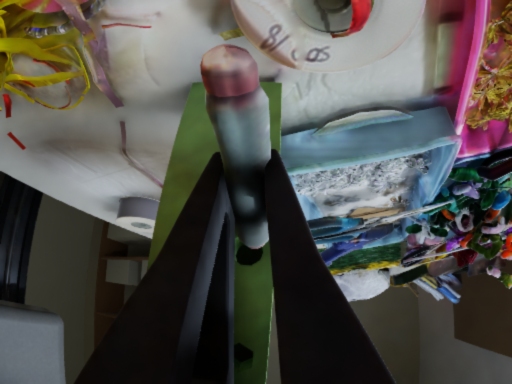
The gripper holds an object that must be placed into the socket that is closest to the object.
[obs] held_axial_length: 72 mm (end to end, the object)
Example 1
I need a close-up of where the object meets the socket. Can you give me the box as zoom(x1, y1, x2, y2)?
zoom(190, 160, 320, 290)
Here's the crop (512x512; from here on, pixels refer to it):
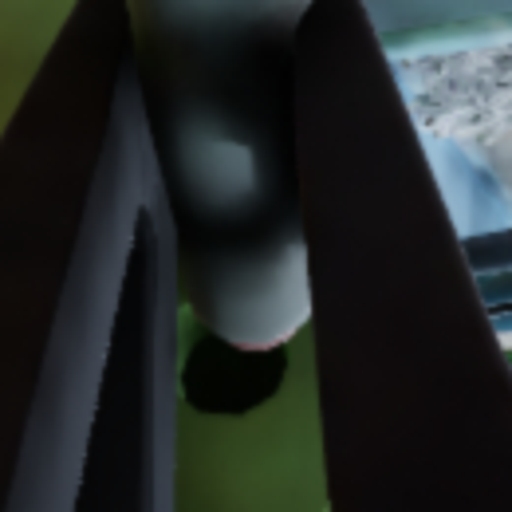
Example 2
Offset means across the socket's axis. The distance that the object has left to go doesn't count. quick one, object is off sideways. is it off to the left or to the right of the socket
to the right
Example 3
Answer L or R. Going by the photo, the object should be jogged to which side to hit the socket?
L
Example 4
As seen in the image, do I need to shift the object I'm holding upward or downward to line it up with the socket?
downward
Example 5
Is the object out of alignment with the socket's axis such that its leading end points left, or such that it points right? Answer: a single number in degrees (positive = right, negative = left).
1.8
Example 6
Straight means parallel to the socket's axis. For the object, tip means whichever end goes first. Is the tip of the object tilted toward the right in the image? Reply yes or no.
yes
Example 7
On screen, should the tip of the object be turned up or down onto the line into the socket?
up
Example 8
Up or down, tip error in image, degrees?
Down 13.8°
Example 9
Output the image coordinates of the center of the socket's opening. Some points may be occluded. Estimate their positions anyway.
(225, 351)
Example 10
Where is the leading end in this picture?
(258, 322)
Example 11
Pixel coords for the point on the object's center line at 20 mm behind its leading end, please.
(241, 211)
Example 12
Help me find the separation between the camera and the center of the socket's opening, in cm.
9.8 cm
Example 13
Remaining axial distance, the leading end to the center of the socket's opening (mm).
Hard to tell when looking along the axis: about 0 to 9 mm. A look from the side would settle it.
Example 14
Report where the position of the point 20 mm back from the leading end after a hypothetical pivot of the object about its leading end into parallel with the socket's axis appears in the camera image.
(249, 267)
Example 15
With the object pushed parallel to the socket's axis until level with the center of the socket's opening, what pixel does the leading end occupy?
(259, 324)
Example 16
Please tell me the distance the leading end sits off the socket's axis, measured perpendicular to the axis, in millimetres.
4.2
